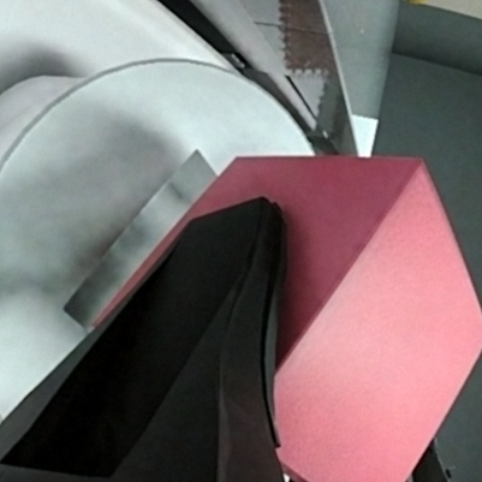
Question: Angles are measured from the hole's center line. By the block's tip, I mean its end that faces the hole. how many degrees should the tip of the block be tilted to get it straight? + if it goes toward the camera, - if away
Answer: +4°
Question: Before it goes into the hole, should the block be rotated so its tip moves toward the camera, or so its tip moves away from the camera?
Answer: It should be rotated so its tip moves toward the camera.
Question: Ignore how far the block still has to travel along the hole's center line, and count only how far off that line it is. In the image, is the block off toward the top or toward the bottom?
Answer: Bottom
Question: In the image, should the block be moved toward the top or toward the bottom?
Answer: Top
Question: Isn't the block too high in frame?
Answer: No
